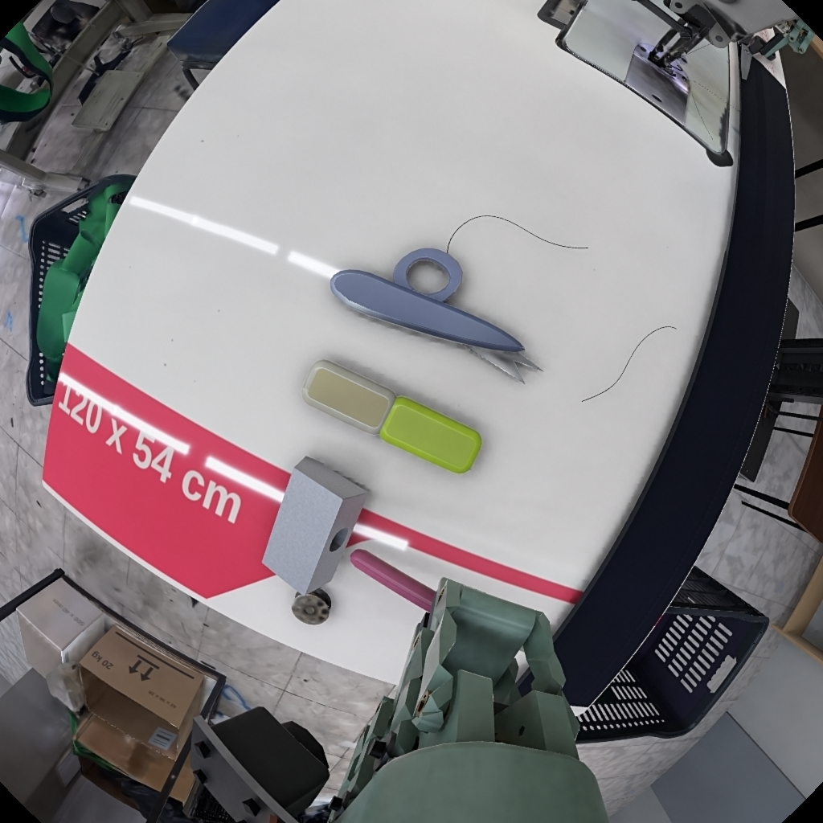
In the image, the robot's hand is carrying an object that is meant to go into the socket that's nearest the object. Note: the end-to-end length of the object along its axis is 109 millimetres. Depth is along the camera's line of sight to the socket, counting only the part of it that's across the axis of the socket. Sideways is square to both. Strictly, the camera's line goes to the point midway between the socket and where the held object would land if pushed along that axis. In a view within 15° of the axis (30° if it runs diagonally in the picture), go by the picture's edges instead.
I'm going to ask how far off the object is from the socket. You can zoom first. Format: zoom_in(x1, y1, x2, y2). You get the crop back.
zoom_in(280, 470, 430, 620)
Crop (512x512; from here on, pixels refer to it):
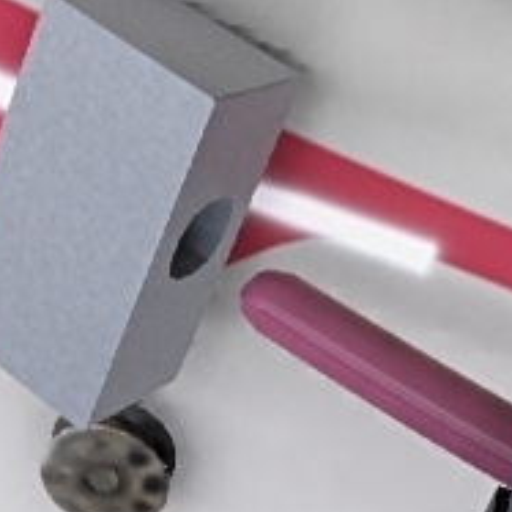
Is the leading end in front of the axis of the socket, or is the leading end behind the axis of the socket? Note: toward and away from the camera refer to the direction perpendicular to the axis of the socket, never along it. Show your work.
Leading end at [249, 284], socket at [201, 238]
Gap along the axis ≈ 13.4 mm
Pushed straight in, it lands at [180, 238]
Its miss has a component of 17.8 px toward the viewer
Scale that way ≈ 2.32 px/mm
Offset = 17.8 / 2.32 = 7.7 mm
Final answer: In front
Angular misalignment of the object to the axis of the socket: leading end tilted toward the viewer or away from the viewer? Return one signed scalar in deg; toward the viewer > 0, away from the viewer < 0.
-7
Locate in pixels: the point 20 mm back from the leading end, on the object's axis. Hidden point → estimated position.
[354, 351]
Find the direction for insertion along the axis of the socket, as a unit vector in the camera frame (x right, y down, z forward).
[-0.84, -0.40, 0.36]
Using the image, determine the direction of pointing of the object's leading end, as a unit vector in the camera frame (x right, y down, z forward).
[-0.82, -0.33, 0.46]
